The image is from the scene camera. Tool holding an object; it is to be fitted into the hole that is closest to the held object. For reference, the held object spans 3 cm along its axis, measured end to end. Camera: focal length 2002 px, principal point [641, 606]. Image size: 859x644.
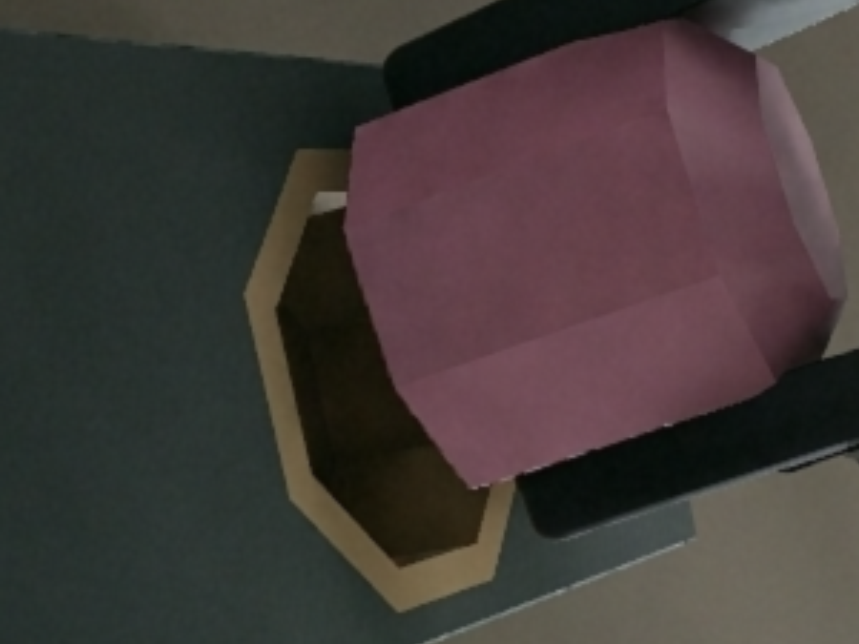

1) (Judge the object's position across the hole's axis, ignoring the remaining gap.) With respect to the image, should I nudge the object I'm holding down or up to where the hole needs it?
down
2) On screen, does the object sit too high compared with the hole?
Yes
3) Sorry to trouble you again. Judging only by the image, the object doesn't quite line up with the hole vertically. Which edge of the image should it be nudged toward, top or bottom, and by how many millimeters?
Bottom, 4.3 mm
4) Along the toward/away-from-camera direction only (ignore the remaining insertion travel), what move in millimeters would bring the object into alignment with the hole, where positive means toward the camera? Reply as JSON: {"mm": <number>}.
{"mm": -1.8}
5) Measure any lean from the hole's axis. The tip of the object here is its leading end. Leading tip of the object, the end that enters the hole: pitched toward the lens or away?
Toward the lens
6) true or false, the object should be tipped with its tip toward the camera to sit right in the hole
false
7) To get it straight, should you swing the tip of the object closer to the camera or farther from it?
farther
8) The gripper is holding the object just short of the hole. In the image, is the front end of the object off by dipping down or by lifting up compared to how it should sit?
down
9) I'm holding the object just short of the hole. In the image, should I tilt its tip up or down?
Up
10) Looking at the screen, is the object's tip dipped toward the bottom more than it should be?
Yes
